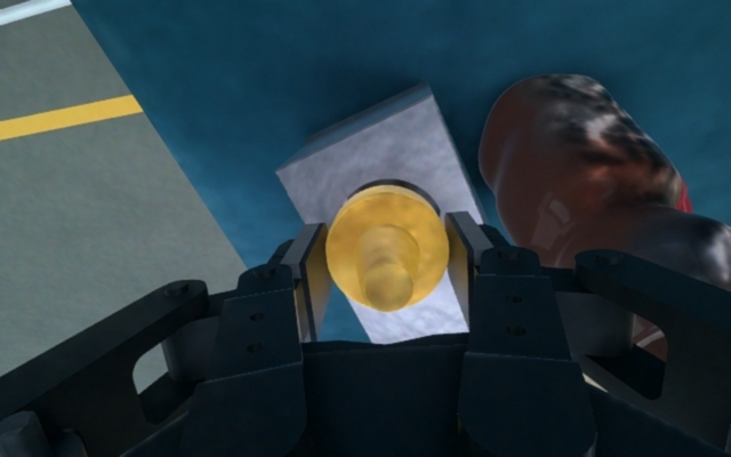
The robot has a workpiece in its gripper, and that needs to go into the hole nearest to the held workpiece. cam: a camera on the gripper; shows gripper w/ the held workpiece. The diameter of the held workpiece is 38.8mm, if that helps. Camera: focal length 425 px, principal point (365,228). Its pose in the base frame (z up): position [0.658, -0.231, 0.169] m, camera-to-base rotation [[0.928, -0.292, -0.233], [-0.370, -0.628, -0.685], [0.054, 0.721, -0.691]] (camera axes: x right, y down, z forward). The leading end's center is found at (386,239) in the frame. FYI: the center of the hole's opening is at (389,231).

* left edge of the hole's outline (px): (336,223)
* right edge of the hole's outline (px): (443,239)
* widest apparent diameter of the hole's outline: 109 px
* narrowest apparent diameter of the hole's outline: 99 px
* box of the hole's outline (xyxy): [336, 179, 444, 279]
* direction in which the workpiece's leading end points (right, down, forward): [0.04, -0.25, 0.97]
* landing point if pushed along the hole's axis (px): (388,231)
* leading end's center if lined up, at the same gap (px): (388,240)
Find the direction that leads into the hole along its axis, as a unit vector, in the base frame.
[0.00, -0.43, -0.90]
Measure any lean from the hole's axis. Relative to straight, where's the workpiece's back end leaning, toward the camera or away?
It's leaning toward the camera.
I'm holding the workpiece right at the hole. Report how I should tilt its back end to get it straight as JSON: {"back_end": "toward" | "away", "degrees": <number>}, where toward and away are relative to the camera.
{"back_end": "away", "degrees": 8.4}
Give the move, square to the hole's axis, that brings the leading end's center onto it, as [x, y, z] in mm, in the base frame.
[0.5, -0.3, 0.1]
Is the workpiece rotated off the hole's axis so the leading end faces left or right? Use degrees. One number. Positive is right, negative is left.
-2.7
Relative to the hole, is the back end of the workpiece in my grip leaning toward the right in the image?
Yes
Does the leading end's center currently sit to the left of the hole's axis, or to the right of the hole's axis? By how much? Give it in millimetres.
left, 0.6 mm
